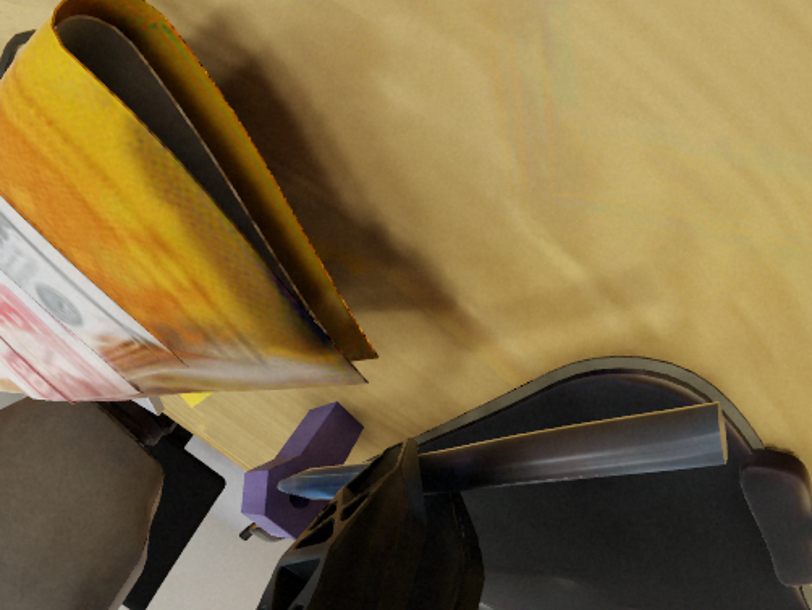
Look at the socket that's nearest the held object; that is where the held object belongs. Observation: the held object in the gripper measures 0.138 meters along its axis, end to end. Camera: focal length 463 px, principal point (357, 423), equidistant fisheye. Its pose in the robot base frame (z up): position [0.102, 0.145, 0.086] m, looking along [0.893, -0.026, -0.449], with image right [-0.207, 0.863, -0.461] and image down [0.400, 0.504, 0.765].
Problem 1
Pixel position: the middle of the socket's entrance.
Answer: (300, 496)
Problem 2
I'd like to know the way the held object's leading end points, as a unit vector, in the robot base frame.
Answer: [0.89, -0.46, 0.05]
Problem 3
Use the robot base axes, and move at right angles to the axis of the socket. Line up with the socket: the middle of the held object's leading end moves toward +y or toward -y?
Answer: +y
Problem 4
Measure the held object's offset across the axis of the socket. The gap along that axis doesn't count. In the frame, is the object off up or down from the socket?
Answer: up
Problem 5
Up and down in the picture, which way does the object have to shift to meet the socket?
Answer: Down
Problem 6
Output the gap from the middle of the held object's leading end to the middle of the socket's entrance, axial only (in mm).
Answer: 2
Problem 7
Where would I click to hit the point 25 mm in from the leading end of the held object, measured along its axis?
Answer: (319, 482)
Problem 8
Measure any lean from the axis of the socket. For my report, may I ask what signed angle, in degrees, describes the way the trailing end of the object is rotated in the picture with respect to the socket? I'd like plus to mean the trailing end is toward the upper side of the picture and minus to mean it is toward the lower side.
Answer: +2°
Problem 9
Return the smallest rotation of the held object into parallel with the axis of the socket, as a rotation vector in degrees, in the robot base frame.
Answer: [1, 2, 0]
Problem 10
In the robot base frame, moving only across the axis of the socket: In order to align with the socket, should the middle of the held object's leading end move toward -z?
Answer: Yes
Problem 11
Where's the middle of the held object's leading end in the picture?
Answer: (282, 486)
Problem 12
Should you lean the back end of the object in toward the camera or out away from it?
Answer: toward
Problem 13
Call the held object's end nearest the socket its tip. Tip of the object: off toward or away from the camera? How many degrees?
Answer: Toward, 2°
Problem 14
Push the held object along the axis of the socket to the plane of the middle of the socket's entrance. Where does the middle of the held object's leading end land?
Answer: (280, 486)
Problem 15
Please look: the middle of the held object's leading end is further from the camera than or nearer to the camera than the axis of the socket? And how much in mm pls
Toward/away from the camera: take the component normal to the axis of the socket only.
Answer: 8 mm nearer
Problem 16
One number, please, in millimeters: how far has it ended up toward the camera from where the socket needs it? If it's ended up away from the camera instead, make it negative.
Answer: +8 mm
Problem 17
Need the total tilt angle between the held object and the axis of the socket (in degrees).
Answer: 3
